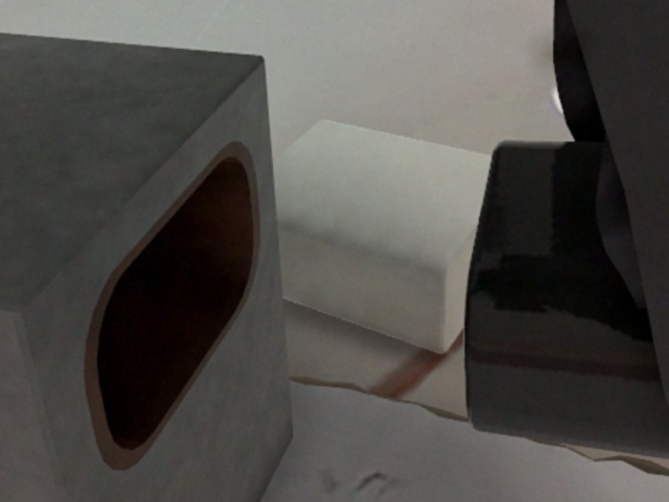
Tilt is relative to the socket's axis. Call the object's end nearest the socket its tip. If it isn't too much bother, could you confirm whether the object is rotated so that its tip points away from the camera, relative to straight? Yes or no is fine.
No
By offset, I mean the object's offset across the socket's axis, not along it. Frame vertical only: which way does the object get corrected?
Toward the bottom
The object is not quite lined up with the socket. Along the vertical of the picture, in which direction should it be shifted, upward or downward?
Downward
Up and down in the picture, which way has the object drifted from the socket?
Up
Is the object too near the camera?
No
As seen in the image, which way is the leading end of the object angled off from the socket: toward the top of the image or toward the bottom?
bottom
